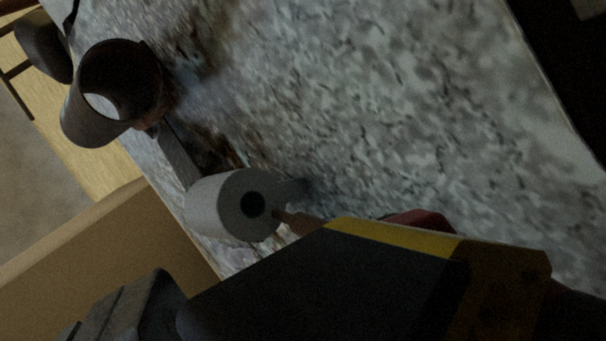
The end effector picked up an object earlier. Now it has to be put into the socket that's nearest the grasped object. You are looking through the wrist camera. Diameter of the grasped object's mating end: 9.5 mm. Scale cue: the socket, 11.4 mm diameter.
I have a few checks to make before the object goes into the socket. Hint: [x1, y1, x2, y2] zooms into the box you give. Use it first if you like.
[230, 150, 330, 250]
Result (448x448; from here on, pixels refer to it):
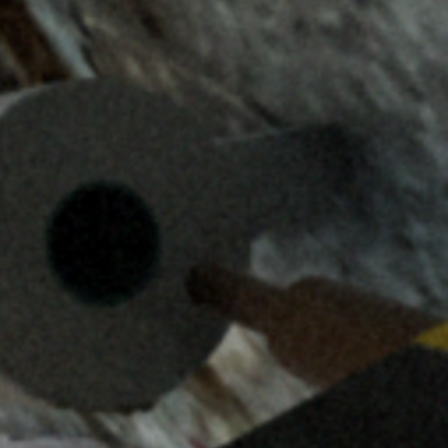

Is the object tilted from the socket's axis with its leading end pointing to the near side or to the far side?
Far side

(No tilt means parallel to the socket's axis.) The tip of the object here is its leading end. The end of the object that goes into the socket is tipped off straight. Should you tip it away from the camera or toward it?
toward

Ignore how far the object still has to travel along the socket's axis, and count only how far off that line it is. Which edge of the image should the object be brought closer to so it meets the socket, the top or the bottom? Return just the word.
top

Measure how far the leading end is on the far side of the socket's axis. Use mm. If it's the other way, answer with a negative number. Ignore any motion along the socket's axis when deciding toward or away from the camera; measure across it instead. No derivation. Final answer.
8.5

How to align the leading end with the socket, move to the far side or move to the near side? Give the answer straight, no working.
Near side

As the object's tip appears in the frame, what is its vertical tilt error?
Tip tilted up

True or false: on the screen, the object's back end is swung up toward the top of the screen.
False

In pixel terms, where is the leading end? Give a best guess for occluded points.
x=183, y=275

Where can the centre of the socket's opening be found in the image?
x=103, y=243

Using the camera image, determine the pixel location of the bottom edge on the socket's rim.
x=104, y=300

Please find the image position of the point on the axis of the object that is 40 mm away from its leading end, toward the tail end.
x=353, y=343

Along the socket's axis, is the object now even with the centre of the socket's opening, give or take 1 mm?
Yes

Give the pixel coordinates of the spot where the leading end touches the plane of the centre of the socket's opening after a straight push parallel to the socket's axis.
x=180, y=275

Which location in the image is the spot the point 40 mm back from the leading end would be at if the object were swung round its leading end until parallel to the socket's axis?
x=376, y=272
